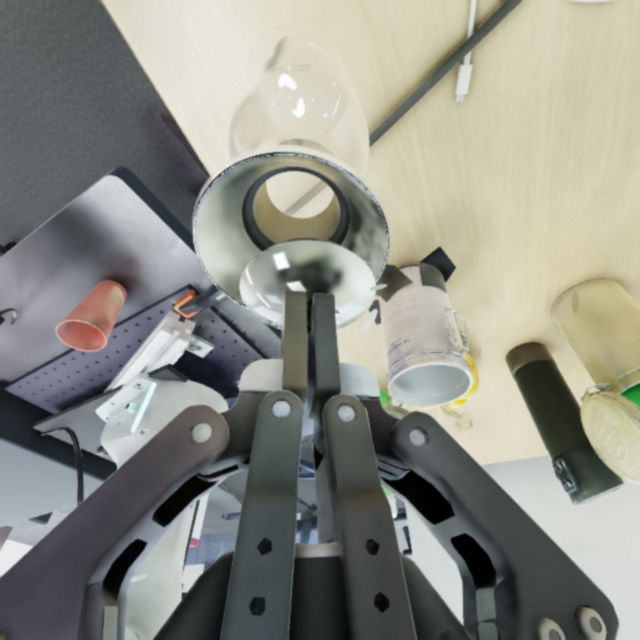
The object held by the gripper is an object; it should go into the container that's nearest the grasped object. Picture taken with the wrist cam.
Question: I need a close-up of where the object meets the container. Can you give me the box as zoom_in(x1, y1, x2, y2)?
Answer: zoom_in(100, 0, 480, 380)
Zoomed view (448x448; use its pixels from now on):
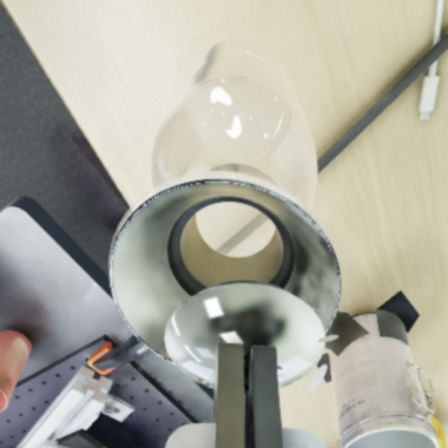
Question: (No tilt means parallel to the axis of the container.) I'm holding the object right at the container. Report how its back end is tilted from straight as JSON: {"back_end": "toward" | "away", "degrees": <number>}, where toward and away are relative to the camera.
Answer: {"back_end": "away", "degrees": 6}
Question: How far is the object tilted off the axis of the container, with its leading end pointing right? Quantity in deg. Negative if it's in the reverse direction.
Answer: -1
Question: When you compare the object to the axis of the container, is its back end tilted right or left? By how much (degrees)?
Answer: right, 1°
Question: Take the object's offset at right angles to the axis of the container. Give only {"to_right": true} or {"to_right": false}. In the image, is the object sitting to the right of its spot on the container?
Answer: {"to_right": true}
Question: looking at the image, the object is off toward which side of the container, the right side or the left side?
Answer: the right side
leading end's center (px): x=245, y=330
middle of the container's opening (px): x=224, y=296
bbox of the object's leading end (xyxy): [178, 277, 312, 372]
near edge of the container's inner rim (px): x=230, y=184
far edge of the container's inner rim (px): x=220, y=373
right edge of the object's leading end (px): x=311, y=335
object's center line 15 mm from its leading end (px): x=245, y=365
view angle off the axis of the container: 35°
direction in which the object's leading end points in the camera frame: [-0.01, -0.79, 0.62]
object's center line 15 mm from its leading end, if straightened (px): x=244, y=361
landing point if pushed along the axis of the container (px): x=247, y=299
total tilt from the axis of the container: 7°
